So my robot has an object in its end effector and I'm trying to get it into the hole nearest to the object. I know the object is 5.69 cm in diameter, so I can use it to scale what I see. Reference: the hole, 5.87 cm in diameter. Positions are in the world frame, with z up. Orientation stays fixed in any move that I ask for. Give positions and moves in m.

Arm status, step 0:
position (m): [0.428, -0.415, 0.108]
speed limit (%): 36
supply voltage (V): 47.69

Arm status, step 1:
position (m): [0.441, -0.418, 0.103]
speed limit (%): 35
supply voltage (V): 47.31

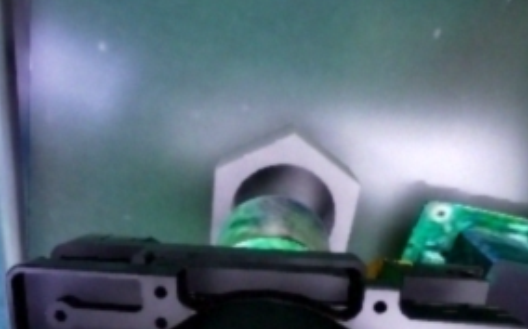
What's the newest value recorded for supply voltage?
47.31 V

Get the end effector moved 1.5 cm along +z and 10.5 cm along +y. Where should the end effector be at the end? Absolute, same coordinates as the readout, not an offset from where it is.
[0.441, -0.313, 0.118]

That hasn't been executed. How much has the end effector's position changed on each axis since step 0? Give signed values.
[0.013, -0.003, -0.005]
